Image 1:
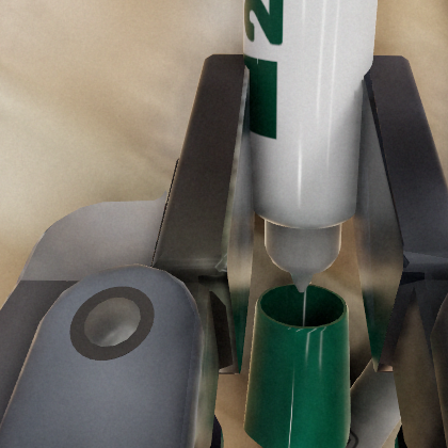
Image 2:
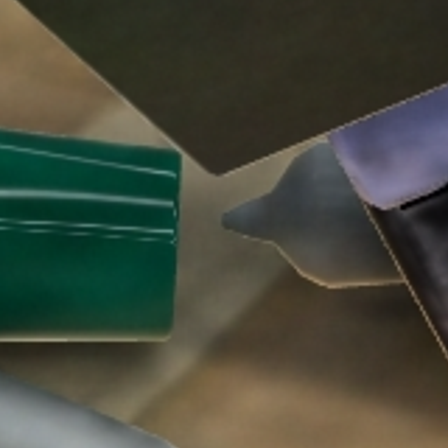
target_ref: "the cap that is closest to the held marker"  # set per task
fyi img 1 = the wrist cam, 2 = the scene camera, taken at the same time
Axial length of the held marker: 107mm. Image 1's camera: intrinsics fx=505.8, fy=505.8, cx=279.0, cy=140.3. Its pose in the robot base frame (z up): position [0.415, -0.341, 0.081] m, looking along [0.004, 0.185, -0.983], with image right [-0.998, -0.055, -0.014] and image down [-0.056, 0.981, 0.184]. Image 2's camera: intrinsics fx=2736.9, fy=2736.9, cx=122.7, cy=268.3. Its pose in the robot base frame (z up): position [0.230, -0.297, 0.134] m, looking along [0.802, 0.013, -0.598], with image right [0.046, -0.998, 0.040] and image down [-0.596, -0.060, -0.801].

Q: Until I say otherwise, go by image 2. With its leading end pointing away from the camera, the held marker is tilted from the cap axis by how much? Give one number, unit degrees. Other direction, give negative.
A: 4

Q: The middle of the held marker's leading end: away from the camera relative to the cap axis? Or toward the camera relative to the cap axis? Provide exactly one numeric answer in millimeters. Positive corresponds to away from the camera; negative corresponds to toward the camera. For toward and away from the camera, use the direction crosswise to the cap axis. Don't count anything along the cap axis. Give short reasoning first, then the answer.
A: Image 2: leading end at [222, 221], cap at [175, 245]
Image 1: leading end at [301, 290], cap at [302, 304]
Let g be the gap along the axis, d the offset away from image 2's camera, and s the offset downward in image 2
s ≈ -2.1 mm
In image 2 it looks 3.7 mm out along the axis: 1.0 g - 0.01 d = 3.7
In image 1 it looks -0.3 mm across the axis (right is positive): -0.84 d + 0.54 s = -0.3
Solving: g = 3.7 mm, d = -1.0 mm
=> -1.0

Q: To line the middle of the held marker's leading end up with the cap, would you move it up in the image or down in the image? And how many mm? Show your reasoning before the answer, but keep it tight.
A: Leading end at [222, 221], cap at [175, 245]
Gap along the axis ≈ 3.7 mm
Pushed straight in, it lands at [176, 219]
Its miss has a component of 25.5 px up in the image
Scale that way ≈ 12.35 px/mm
Offset = 25.5 / 12.35 = 2.1 mm
=> down, 2.1 mm

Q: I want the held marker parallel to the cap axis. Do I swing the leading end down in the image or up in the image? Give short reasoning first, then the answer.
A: Leading end at [222, 221]
10 mm back along its center line: [346, 212]
If it were straight, that would be at [345, 227]
The difference has a component of 15.4 px up in the image
At about 12.41 px/mm, that's 15.4 / 12.41 = 1.2 mm
Its tail end leans asin(1.2 / 10) = 7° that way, so its leading end points down in the image
=> up
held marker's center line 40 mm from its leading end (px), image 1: [312, 41]
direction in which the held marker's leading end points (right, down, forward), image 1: [-0.03, 0.94, 0.33]
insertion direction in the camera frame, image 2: [-1.00, -0.05, 0.00]
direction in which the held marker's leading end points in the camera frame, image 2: [-0.99, 0.08, 0.08]
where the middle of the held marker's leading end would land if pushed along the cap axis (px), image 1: [300, 311]
